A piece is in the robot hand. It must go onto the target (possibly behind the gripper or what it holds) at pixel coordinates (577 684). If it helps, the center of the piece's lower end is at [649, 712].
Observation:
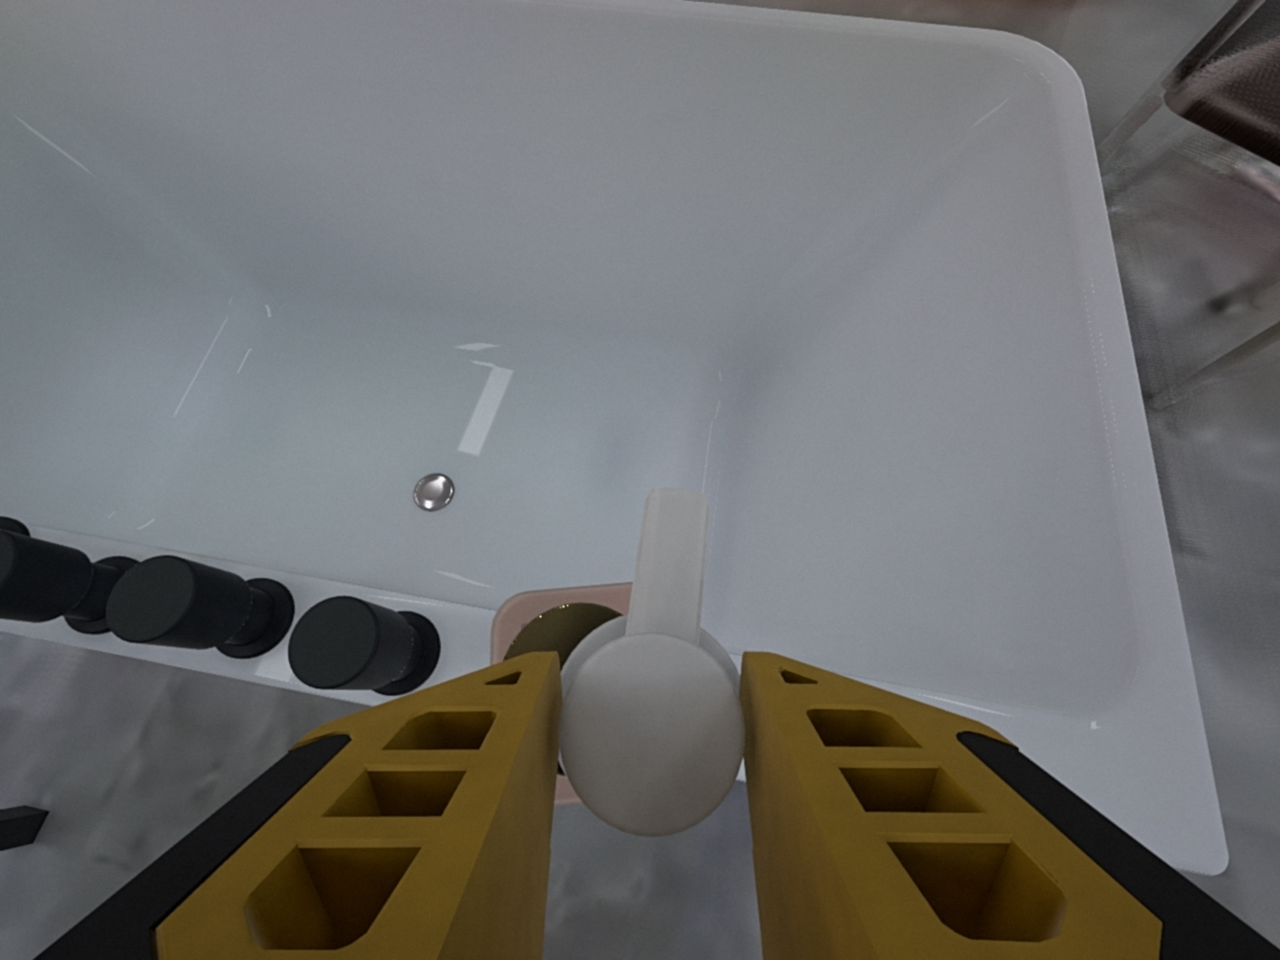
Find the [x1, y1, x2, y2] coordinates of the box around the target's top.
[496, 601, 659, 777]
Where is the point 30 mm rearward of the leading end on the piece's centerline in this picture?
[651, 724]
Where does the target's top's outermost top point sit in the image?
[581, 601]
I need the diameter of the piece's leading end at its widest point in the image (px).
214 px
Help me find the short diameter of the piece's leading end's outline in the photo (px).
195 px
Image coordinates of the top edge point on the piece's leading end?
[649, 612]
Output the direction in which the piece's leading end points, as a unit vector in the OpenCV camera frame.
[0.01, 0.34, 0.94]
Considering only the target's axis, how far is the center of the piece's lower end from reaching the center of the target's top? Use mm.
Hard to tell when looking along the axis: roughly 6 to 22 mm. A look from the side would help.
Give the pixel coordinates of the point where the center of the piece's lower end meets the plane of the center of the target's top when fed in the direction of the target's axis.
[649, 710]
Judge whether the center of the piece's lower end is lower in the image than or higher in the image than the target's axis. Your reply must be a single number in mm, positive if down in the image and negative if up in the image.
+6
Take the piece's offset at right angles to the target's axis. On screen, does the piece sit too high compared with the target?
No
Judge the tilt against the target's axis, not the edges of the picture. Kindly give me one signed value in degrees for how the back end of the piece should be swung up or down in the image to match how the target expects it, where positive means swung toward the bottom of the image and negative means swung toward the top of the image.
-2°
